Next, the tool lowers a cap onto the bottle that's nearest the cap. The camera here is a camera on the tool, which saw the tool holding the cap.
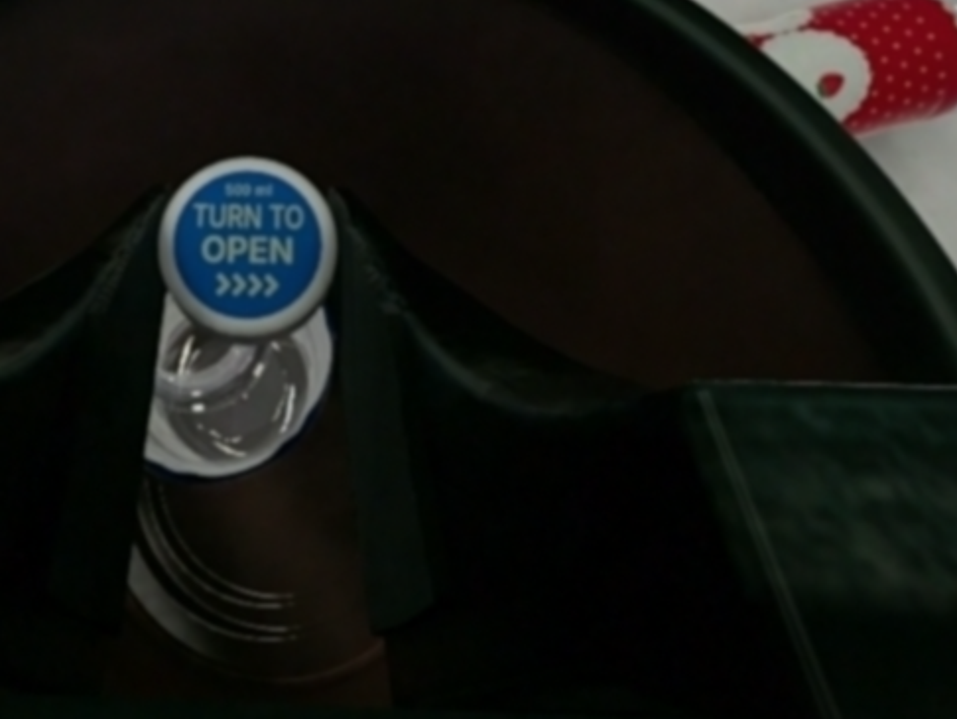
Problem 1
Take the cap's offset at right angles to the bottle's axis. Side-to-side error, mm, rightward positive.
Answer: 12 mm

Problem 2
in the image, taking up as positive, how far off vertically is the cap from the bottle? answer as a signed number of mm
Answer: +9 mm

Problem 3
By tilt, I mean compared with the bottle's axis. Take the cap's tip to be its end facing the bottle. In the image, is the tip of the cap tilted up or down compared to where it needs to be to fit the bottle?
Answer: up

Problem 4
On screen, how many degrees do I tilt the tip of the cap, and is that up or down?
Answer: 3°, down

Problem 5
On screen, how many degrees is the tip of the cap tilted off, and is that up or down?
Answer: 3°, up
